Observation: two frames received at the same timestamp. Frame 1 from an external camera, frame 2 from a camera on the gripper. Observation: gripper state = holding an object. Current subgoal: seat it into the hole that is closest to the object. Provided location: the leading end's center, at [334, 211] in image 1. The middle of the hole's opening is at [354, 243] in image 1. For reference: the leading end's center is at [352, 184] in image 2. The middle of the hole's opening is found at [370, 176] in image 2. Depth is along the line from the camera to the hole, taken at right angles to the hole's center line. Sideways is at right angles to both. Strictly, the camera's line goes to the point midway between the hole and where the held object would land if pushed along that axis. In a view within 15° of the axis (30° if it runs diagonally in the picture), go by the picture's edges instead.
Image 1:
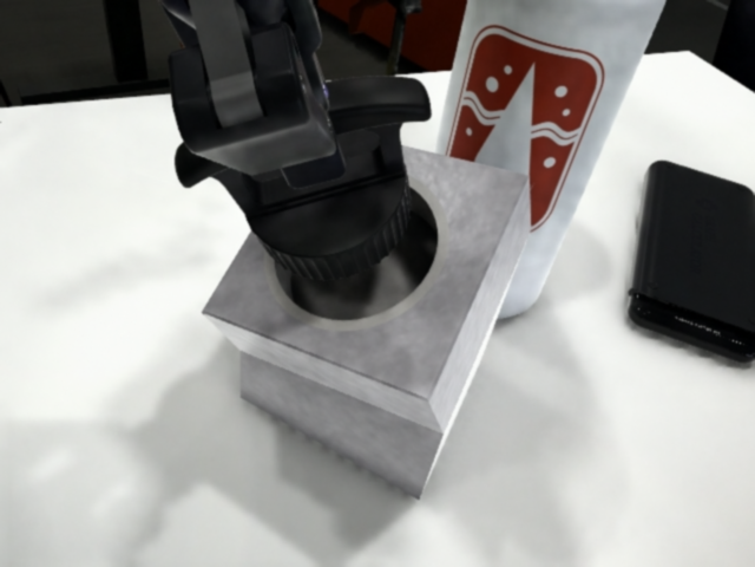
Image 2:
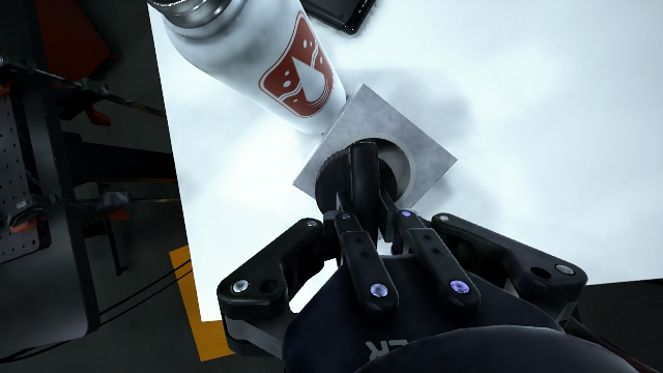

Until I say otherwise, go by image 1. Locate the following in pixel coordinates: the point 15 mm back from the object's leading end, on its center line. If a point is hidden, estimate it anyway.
[326, 192]
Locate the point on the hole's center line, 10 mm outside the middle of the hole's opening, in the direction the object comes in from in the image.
[348, 231]
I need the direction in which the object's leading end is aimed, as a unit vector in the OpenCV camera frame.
[0.16, 0.42, 0.89]
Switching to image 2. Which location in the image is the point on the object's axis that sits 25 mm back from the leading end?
[356, 194]
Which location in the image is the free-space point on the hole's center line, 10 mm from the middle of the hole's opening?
[372, 180]
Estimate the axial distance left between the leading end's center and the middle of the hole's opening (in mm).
3.9
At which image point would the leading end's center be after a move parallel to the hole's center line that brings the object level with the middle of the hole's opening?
[352, 182]
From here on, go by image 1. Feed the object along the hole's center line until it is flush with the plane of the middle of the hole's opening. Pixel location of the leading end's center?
[336, 216]
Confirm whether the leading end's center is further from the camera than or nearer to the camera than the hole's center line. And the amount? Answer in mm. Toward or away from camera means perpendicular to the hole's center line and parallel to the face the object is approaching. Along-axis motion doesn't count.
17.5 mm further
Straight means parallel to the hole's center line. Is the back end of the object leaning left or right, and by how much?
Right, 2°
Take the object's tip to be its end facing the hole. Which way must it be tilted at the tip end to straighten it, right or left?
right
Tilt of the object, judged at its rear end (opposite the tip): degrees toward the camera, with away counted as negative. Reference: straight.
4°
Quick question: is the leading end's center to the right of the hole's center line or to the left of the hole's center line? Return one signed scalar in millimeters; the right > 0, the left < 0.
-1.8
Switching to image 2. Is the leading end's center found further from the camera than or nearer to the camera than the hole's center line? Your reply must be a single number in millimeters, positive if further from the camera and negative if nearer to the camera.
+0.5
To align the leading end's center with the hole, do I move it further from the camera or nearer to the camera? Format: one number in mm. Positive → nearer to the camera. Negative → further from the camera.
+0.5
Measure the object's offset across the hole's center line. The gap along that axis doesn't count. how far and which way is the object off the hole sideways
17.6 mm left
